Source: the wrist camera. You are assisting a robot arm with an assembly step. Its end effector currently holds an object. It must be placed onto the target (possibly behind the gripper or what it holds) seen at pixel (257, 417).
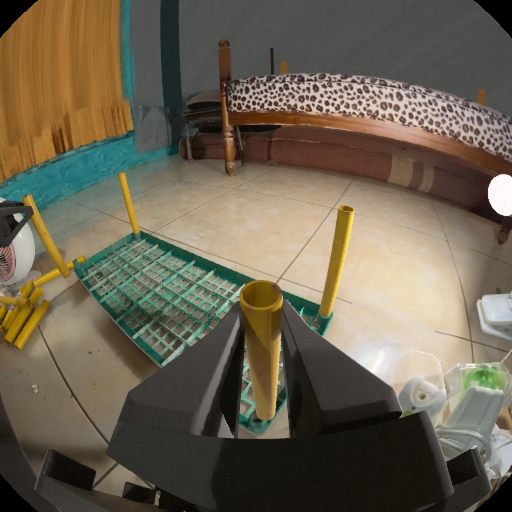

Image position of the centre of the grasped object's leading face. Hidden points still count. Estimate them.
[265, 412]

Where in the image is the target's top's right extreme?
[264, 416]

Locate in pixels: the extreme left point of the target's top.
[249, 417]

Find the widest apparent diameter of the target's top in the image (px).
15 px

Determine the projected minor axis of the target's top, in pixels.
13 px

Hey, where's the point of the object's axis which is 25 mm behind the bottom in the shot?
[265, 405]

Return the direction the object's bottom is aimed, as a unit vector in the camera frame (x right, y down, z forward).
[0.04, 0.82, 0.57]

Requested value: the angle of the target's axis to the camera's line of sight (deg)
15°

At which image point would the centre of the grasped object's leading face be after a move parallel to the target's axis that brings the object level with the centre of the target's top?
[265, 413]

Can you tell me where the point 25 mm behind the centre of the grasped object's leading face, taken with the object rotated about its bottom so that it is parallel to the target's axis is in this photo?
[265, 405]

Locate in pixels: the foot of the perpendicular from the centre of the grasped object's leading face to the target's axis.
[256, 415]

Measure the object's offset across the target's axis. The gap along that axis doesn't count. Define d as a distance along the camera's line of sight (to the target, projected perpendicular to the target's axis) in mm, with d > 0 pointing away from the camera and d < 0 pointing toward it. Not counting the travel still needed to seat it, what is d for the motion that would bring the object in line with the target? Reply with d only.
-3.8

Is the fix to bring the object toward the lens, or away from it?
Toward the lens, 3.8 mm.

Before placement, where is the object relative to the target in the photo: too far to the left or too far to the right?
It's too far to the right.

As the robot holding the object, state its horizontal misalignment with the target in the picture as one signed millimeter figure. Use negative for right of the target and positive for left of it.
-9.3 mm

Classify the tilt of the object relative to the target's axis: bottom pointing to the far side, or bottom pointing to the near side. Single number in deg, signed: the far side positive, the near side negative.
0

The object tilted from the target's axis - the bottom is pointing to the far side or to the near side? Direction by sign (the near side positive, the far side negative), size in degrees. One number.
0
